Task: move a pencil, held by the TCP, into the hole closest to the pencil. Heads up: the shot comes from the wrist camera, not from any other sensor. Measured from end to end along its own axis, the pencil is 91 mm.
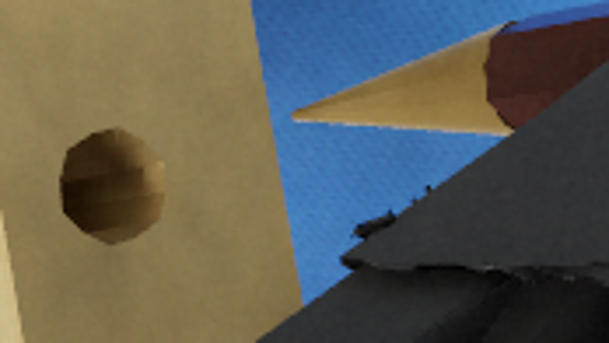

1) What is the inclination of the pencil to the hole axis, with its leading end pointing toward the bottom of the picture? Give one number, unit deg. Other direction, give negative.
-2

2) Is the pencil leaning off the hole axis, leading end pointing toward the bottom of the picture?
No

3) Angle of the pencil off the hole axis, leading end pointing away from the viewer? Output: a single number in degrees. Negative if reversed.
-1

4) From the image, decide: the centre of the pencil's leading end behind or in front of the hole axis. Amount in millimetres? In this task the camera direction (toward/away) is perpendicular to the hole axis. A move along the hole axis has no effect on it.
1.6 mm behind

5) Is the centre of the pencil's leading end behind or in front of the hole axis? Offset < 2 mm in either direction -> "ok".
ok
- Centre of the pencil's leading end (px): (294, 115)
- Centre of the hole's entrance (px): (114, 185)
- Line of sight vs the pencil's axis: 39°
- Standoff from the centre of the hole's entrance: 17.9 mm
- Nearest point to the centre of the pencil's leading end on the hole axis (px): (280, 153)
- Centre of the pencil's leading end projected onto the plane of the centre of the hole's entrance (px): (128, 151)
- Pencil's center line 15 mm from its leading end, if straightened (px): (459, 80)
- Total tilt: 2°
